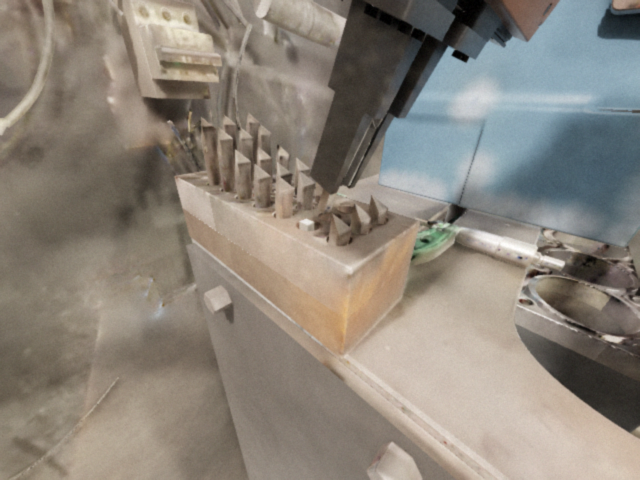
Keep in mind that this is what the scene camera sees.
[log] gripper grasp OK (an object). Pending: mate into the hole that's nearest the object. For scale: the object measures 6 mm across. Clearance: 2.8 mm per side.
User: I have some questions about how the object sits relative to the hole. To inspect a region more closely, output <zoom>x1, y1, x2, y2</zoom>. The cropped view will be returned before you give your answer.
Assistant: <zoom>290, 160, 390, 260</zoom>
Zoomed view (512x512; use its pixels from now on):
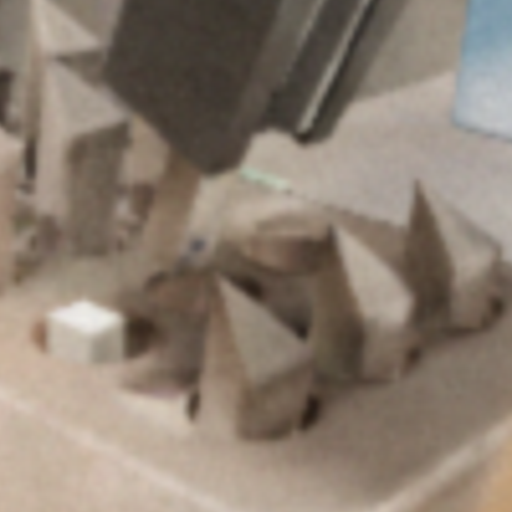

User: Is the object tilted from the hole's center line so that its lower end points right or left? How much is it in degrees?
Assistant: 13.8° left

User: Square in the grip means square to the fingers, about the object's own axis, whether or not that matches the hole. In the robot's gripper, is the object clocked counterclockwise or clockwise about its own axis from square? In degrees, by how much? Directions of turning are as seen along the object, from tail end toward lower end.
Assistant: Unclear from this view: somewhere between 52.0° clockwise and 8.0° clockwise. I'd look again from closer, or from another side.

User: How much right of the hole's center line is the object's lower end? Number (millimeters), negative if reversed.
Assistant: -3

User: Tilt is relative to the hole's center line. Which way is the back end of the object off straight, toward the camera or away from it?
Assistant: Toward the camera, by 10.4°.
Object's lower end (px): (176, 258)
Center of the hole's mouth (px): (203, 289)
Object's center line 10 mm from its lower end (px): (202, 180)
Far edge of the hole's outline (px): (204, 267)
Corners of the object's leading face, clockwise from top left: (140, 245), (184, 239), (213, 271), (168, 278)
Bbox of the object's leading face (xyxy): [140, 239, 213, 278]
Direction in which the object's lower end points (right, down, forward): [-0.26, 0.74, 0.62]
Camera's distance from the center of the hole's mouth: 14.4 cm
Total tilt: 17.2°
